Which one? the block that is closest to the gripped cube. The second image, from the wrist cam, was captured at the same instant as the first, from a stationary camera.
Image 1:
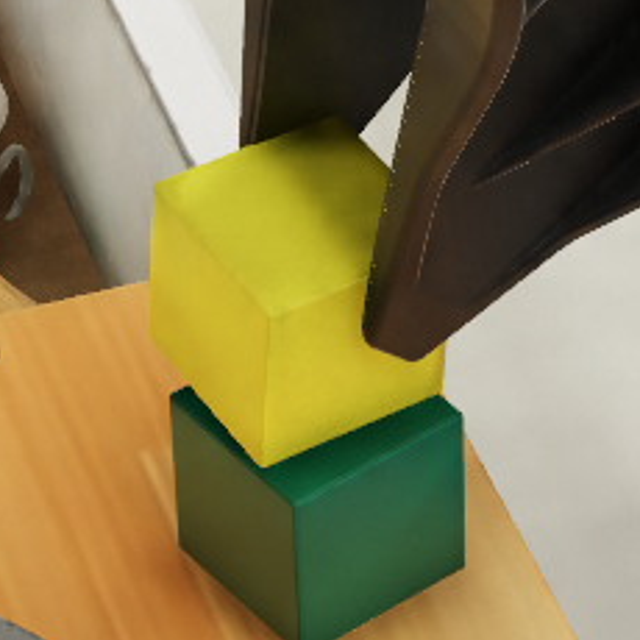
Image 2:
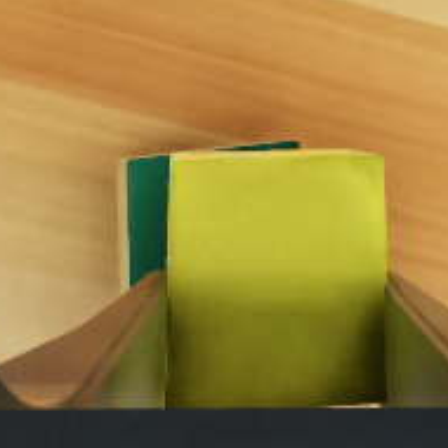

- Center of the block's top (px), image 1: (315, 402)
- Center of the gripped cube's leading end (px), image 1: (295, 365)
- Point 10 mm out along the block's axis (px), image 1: (313, 347)
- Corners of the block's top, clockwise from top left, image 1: (164, 390), (336, 303), (466, 414), (292, 506)
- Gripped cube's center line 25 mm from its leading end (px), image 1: (303, 231)
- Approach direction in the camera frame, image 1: [0.02, 0.76, 0.65]
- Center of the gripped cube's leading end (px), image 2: (260, 252)
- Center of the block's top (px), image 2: (220, 247)
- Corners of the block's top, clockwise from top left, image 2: (126, 157), (301, 139), (318, 341), (130, 369)
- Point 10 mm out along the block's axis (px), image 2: (230, 253)
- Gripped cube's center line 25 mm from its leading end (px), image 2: (277, 275)
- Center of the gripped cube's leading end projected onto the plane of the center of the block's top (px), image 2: (258, 251)
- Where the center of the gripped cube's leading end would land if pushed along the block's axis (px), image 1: (295, 376)
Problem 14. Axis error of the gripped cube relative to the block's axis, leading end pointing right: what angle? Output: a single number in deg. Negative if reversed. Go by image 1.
-4
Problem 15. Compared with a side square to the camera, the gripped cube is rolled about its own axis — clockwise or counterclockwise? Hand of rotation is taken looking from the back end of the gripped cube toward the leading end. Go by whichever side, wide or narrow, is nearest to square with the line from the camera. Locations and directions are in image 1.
Counterclockwise
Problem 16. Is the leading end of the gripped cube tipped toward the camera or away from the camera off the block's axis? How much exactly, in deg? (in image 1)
Away, 3 deg
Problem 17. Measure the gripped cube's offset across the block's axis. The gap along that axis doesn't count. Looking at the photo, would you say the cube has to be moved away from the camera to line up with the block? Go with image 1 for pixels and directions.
No
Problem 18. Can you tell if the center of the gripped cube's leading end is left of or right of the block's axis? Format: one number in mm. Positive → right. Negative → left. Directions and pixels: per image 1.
-2.6
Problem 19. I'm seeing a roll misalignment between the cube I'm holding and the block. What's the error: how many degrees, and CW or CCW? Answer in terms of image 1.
4° CW
